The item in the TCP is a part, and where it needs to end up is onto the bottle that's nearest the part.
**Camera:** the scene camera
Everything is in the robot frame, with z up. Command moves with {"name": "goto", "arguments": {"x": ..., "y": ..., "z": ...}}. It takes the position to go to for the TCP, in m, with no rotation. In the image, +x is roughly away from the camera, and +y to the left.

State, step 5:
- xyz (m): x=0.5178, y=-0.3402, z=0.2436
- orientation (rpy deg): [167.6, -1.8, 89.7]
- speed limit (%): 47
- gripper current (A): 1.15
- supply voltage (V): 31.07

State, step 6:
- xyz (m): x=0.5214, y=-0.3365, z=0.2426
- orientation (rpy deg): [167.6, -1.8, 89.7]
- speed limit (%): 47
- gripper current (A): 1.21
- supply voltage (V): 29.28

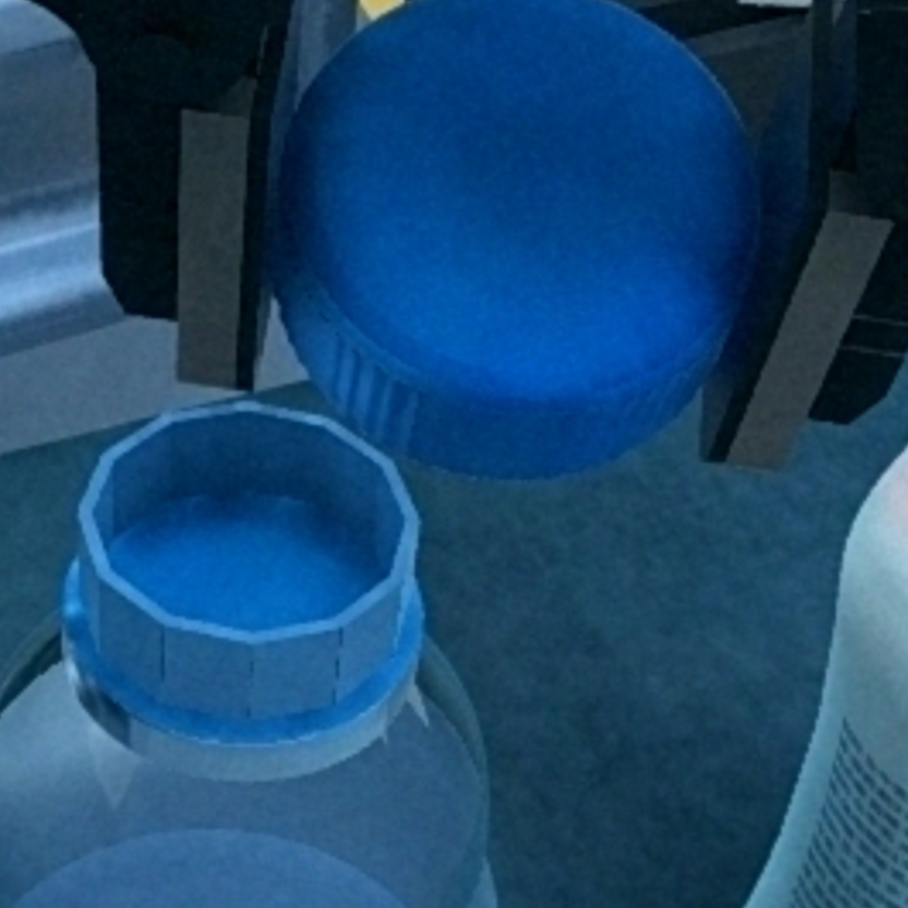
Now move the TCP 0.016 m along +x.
{"name": "goto", "arguments": {"x": 0.5374, "y": -0.3365, "z": 0.2426}}
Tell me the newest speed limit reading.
47%
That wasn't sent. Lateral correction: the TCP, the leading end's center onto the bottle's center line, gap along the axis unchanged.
{"name": "goto", "arguments": {"x": 0.5295, "y": -0.3154, "z": 0.2426}}
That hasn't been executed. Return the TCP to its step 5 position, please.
{"name": "goto", "arguments": {"x": 0.5178, "y": -0.3402, "z": 0.2436}}
